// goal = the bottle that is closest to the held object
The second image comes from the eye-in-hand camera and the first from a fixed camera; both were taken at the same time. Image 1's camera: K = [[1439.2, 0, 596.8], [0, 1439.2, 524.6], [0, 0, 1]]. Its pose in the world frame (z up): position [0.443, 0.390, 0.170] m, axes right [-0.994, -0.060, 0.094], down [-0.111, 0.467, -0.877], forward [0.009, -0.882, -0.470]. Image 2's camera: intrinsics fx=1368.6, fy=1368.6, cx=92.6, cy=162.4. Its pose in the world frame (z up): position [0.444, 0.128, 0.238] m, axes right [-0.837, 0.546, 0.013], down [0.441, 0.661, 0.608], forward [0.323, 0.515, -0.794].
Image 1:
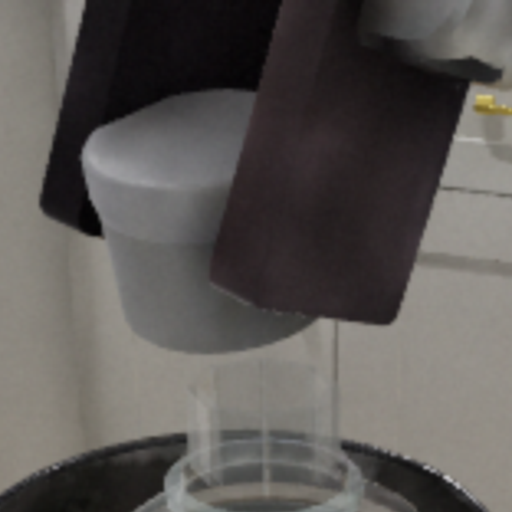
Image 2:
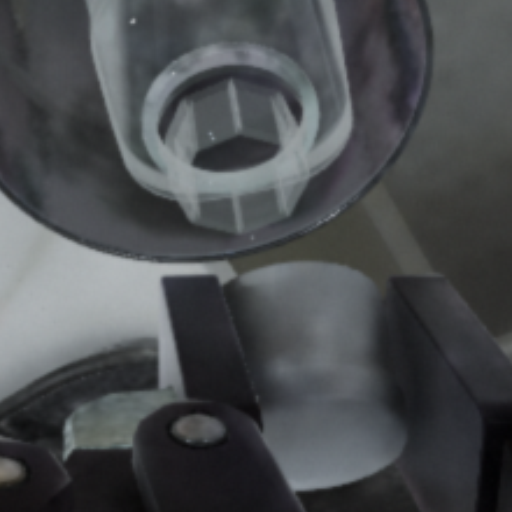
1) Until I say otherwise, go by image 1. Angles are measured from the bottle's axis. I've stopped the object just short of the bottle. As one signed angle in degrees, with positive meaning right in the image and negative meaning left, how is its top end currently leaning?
-9°

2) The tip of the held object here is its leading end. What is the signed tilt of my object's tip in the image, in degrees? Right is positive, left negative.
9°

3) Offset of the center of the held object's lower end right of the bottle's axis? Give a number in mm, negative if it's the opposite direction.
-3.3

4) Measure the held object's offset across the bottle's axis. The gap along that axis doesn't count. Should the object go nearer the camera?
No

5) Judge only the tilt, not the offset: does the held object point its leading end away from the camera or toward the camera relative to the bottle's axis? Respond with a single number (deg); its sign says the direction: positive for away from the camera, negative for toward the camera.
10
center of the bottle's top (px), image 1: (264, 385)
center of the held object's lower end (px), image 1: (232, 297)
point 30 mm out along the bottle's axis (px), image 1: (260, 136)
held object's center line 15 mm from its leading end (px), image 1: (205, 170)
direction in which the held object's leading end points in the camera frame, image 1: [0.02, 0.76, 0.65]
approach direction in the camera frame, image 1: [-0.09, 0.88, 0.47]
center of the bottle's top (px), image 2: (239, 182)
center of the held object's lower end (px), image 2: (289, 312)
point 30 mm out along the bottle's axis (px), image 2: (266, 347)
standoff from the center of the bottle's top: 14.8 mm
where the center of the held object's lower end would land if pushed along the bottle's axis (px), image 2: (275, 235)
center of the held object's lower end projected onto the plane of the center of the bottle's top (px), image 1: (235, 420)
